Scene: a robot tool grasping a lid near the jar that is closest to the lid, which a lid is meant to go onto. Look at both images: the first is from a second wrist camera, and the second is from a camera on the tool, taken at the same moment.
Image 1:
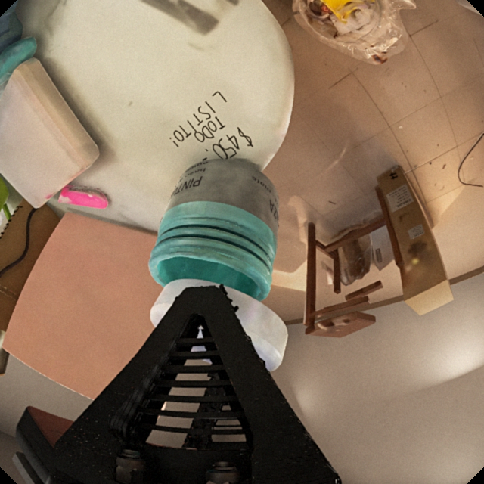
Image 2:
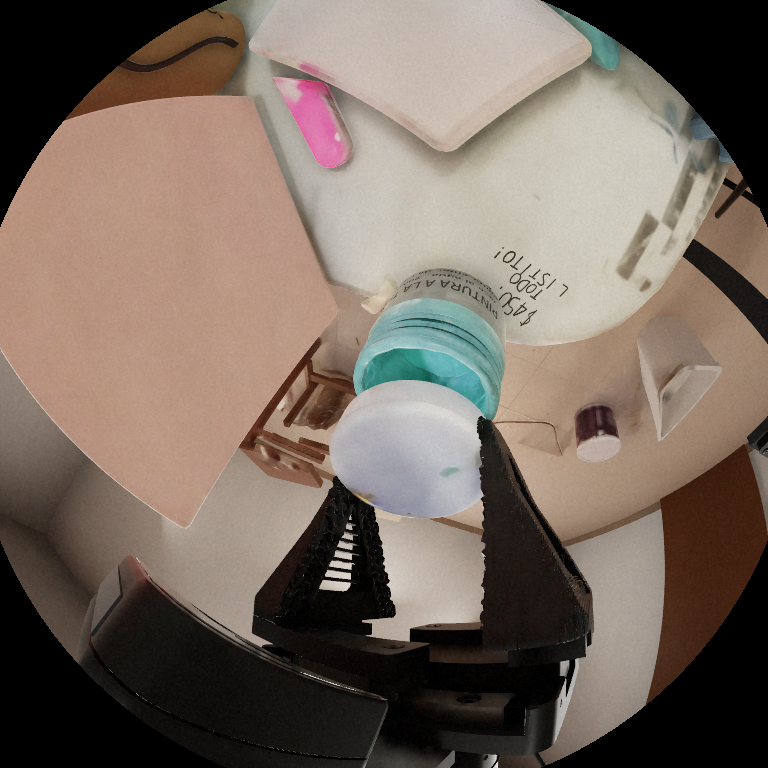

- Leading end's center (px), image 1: (222, 321)
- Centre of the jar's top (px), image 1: (207, 286)
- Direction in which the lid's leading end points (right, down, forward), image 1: [0.30, -0.66, 0.69]
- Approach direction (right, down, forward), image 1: [0.13, -0.82, 0.56]
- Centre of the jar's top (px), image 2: (422, 401)
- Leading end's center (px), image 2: (414, 446)
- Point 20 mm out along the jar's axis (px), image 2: (410, 438)
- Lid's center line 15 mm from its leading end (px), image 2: (409, 472)
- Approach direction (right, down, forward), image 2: [0.32, -0.69, 0.64]
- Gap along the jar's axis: 16.5 mm
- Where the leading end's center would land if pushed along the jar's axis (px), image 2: (423, 418)
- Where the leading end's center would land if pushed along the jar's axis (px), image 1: (227, 292)

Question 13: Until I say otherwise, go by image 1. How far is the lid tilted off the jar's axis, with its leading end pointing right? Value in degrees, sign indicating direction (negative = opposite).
12

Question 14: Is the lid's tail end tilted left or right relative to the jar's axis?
Left

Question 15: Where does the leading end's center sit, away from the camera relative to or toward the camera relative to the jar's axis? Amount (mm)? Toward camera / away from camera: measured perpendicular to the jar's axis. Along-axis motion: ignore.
Away, 2.3 mm

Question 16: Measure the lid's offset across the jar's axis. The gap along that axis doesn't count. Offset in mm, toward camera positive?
-2.3 mm

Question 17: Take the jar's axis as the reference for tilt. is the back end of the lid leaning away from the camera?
no

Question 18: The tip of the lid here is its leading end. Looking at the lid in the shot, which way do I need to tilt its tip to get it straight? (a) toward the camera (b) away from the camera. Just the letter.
a

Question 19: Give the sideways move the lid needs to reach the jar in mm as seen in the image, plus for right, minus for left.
-11.4 mm

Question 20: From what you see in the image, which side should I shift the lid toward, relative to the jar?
The left
